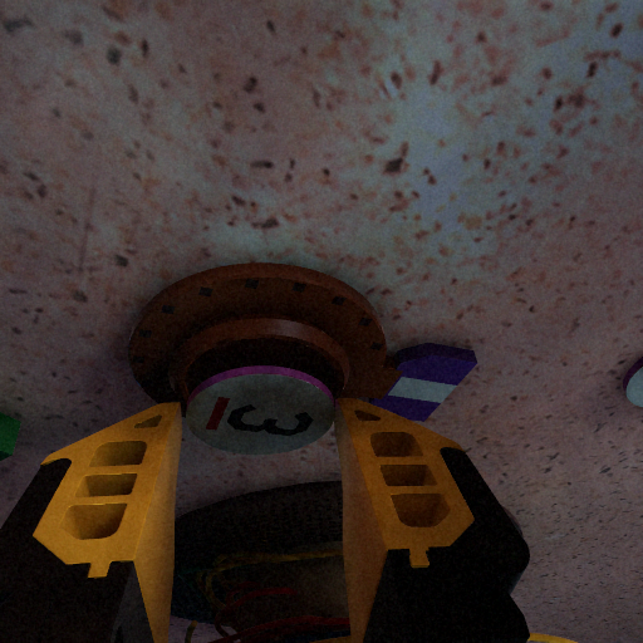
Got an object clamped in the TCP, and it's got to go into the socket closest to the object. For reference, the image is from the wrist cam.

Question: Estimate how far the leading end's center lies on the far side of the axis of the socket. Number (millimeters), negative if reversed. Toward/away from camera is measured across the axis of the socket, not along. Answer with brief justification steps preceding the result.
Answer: Leading end at (261, 408), socket at (260, 387)
Gap along the axis ≈ 4.9 mm
Pushed straight in, it lands at (261, 393)
Its miss has a component of 5.7 px away from the camera
Scale that way ≈ 2.04 px/mm
Offset = 5.7 / 2.04 = 2.8 mm
=> 2.8

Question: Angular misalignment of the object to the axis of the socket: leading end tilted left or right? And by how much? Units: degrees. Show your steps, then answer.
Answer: Leading end at (261, 408)
10 mm back along its center line: (261, 440)
If it were straight, that would be at (262, 440)
The difference has a component of 0.4 px left
At about 3.83 px/mm, that's 0.4 / 3.83 = 0.1 mm
Its back end leans asin(0.1 / 10) = 1° that way, so its leading end points right
=> right, 1°

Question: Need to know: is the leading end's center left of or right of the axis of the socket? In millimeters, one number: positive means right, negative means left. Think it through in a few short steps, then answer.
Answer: Leading end at (261, 408), socket at (260, 387)
Gap along the axis ≈ 4.9 mm
Pushed straight in, it lands at (261, 393)
Its miss has a component of 0.2 px right
Scale that way ≈ 3.63 px/mm
Offset = 0.2 / 3.63 = 0.1 mm
=> 0.1
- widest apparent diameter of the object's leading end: 147 px
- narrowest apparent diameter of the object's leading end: 80 px
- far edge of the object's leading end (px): (262, 445)
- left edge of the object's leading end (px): (187, 410)
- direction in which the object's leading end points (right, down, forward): [-0.07, -0.76, 0.65]
